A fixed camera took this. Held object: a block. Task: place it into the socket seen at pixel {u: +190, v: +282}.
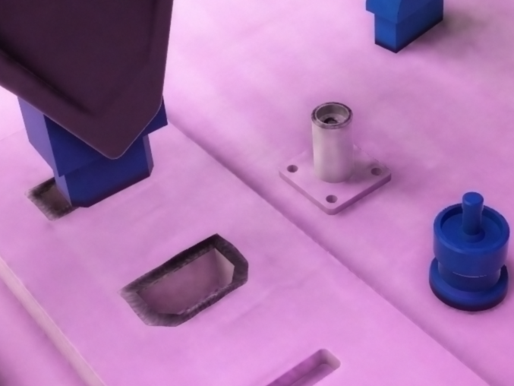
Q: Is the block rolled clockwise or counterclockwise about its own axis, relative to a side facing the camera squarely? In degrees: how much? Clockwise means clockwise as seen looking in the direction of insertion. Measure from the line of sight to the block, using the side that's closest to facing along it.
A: counterclockwise, 20°
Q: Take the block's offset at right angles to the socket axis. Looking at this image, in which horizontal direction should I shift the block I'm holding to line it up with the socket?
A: To the right.
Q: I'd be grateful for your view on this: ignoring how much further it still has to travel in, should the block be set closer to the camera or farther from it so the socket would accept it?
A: closer
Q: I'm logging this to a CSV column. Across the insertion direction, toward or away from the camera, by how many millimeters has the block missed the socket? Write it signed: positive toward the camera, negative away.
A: -5
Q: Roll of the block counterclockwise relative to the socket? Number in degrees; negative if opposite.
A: -4
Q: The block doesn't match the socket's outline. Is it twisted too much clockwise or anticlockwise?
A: clockwise
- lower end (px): (108, 180)
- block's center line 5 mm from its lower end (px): (103, 158)
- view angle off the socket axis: 43°
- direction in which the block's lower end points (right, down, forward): [0.15, 0.82, 0.56]
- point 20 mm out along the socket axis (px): (178, 203)
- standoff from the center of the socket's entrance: 0.023 m
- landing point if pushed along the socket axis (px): (126, 272)
